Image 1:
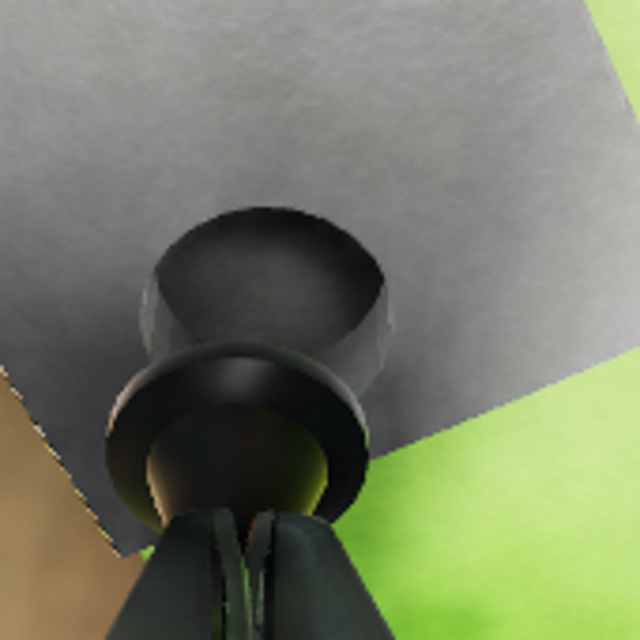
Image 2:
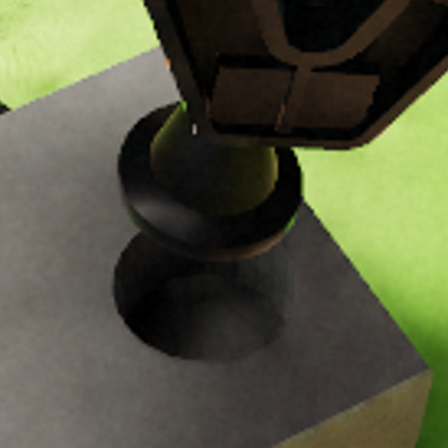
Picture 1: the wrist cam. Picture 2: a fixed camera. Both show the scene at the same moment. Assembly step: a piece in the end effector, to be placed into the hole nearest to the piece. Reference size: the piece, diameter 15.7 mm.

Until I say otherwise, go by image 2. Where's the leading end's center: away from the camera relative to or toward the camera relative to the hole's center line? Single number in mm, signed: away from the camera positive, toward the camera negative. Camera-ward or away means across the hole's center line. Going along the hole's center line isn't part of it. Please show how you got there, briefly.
Image 2: leading end at [206, 194], hole at [204, 283]
Image 1: leading end at [238, 431], hole at [267, 322]
Let g be the gap along the axis, d the offset away from image 2's camera, and s the offset to the right in image 2
s ≈ 0.1 mm
In image 2 it looks 7.4 mm out along the axis: 0.6 g + 0.8 d = 7.4
In image 1 it looks -1.5 mm across the axis (right is positive): 1.0 d - 0.03 s = -1.5
Solving: g = 14.3 mm, d = -1.5 mm
Answer: -1.5

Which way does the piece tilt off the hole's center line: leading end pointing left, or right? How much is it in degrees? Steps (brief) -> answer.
Leading end at [206, 194]
10 mm back along its center line: [227, 109]
If it were straight, that would be at [206, 110]
The difference has a component of 20.2 px right
At about 12.6 px/mm, that's 20.2 / 12.6 = 1.6 mm
Its back end leans asin(1.6 / 10) = 9° that way, so its leading end points left
Answer: left, 9°

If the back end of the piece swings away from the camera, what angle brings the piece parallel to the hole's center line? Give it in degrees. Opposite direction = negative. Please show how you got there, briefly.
Leading end at [206, 194]
10 mm back along its center line: [227, 109]
If it were straight, that would be at [206, 110]
The difference has a component of 1.9 px away from the camera
At about 9.82 px/mm, that's 1.9 / 9.82 = 0.2 mm
Its back end leans asin(0.2 / 10) = 1° that way, so its leading end points toward the camera
Answer: -1
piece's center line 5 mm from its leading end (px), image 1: [236, 486]
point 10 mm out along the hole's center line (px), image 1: [264, 395]
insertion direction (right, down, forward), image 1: [0.04, -0.28, 0.96]
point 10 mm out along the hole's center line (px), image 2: [204, 214]
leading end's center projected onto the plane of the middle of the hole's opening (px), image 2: [205, 296]
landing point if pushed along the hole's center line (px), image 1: [245, 322]

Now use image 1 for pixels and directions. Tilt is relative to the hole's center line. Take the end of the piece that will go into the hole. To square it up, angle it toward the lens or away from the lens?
Away from the lens
